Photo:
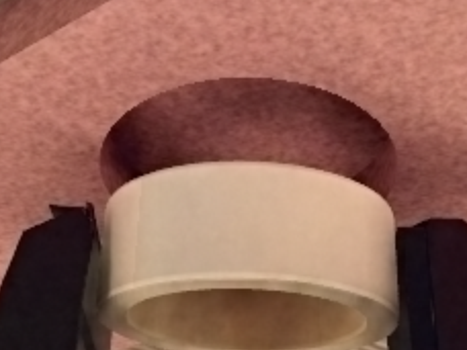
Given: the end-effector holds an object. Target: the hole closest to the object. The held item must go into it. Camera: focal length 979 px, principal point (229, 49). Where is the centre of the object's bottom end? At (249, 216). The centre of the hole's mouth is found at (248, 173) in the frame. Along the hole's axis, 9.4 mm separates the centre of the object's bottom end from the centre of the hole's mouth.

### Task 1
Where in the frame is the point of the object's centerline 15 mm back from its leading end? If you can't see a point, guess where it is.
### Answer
(246, 323)
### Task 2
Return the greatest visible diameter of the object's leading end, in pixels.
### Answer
287 px
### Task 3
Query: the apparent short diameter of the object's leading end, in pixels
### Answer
103 px
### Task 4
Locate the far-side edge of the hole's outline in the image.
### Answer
(248, 249)
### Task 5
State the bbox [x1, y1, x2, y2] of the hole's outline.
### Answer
[99, 78, 398, 248]
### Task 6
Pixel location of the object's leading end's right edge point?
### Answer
(393, 220)
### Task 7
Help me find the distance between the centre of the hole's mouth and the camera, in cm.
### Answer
14.8 cm
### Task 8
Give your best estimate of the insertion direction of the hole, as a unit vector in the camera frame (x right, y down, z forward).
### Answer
[0.01, -0.75, 0.66]
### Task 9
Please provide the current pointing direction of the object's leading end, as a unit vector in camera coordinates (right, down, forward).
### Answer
[0.03, -0.86, 0.50]
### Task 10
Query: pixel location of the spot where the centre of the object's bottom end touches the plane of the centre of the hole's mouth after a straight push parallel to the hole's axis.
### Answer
(249, 162)
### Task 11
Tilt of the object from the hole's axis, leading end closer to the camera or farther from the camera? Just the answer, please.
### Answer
closer
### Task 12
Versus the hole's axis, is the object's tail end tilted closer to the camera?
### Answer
no
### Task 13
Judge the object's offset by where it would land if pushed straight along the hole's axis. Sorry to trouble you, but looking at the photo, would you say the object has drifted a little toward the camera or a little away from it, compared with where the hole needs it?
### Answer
toward
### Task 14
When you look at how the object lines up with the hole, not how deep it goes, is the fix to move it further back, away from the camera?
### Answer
Yes
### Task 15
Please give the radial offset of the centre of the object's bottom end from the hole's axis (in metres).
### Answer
0.0028 m
